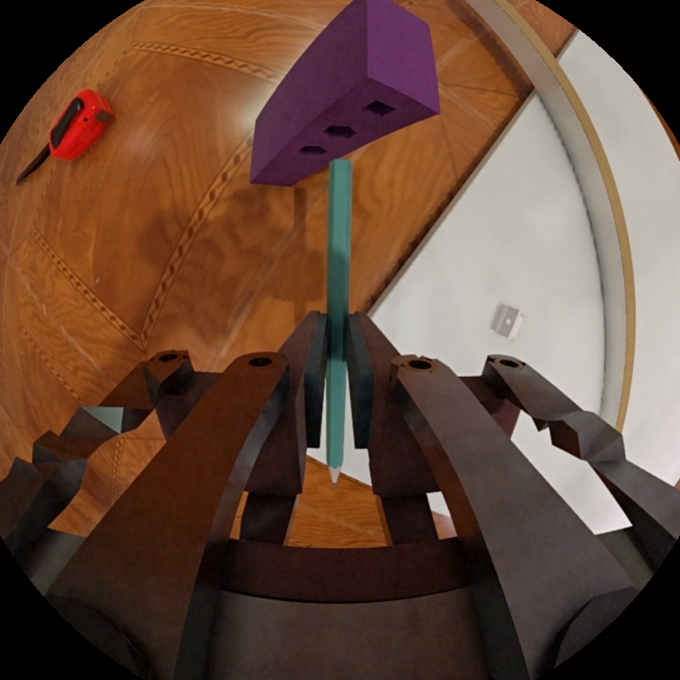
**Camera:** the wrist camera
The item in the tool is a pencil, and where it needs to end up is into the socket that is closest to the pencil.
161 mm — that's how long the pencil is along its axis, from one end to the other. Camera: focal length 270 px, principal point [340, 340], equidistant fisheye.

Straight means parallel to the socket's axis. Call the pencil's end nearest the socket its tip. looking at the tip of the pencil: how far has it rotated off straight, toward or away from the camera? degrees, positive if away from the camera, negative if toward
-2°
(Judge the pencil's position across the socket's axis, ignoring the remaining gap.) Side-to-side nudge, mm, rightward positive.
-0.8 mm
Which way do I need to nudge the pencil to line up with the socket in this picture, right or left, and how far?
Left, 0.8 mm
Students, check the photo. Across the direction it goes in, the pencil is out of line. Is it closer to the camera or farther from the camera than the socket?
Closer
